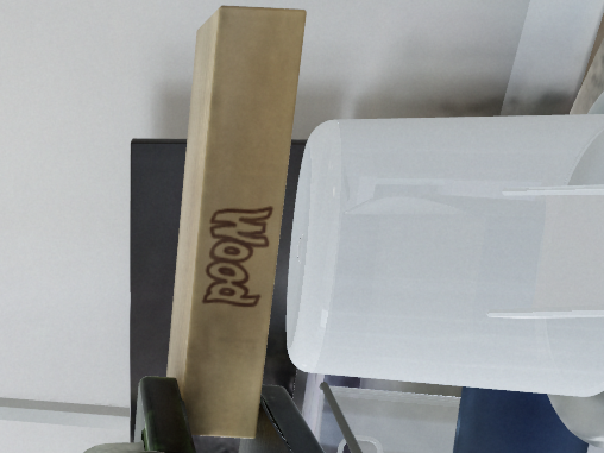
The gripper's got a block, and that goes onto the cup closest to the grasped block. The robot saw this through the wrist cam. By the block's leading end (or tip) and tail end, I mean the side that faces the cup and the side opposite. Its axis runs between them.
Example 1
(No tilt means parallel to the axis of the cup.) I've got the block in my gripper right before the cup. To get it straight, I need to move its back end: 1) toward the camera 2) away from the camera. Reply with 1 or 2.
2
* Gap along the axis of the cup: 5.8 mm
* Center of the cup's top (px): (297, 248)
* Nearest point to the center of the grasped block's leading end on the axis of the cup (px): (264, 247)
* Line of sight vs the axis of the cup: 85.6°
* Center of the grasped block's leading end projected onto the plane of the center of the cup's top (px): (296, 234)

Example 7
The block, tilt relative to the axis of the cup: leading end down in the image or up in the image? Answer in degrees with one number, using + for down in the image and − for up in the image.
0.7

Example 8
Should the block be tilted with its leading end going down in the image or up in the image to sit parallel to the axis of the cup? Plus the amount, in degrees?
Up, 0.7°
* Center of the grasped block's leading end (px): (264, 233)

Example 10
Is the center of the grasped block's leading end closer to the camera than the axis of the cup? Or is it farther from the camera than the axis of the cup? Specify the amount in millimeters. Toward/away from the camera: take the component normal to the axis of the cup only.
Hard to tell from this view: somewhere between 3.0 mm farther and 14.0 mm farther. A closer look or another angle would help.
